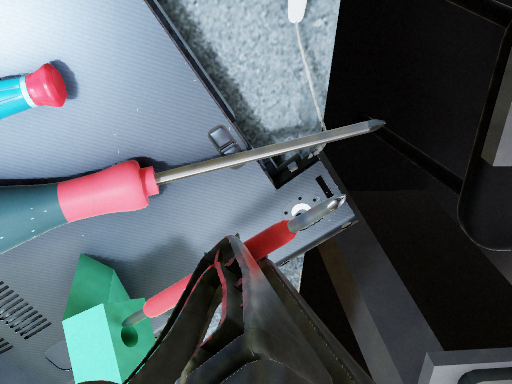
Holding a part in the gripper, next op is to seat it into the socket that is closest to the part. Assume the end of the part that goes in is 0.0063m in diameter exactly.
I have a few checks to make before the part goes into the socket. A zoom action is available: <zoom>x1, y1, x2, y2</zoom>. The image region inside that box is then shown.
<zoom>60, 254, 190, 384</zoom>
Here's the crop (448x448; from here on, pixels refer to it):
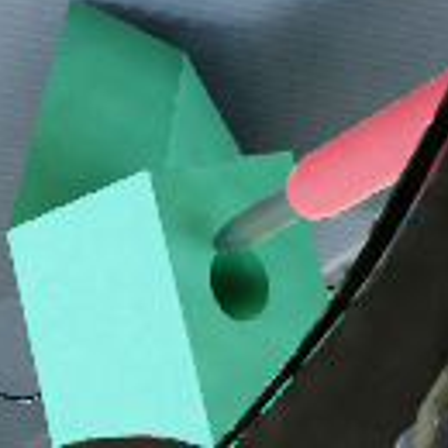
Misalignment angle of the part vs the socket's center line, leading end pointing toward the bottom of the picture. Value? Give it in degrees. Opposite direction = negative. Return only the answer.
+4.9
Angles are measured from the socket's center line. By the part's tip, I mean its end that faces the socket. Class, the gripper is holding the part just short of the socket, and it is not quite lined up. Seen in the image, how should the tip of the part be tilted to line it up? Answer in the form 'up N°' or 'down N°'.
up 4.9°
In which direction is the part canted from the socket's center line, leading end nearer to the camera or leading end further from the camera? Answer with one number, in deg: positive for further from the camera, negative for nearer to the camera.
+8.6
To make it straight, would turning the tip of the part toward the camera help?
Yes
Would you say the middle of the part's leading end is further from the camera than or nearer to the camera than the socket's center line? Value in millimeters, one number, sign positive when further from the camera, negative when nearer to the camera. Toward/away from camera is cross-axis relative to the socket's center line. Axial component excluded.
-2.1
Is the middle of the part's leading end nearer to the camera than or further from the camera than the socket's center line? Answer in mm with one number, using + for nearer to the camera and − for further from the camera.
+2.1
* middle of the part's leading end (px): [219, 244]
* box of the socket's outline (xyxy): [209, 243, 269, 322]
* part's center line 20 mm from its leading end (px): [329, 180]
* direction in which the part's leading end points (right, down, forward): [-0.69, 0.46, 0.56]
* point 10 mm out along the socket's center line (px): [306, 256]
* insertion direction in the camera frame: [-0.80, 0.39, 0.45]
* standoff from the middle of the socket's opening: 1.1 mm
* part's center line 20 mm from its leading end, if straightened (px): [355, 188]
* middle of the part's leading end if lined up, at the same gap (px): [247, 279]
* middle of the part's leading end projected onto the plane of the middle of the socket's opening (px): [211, 247]
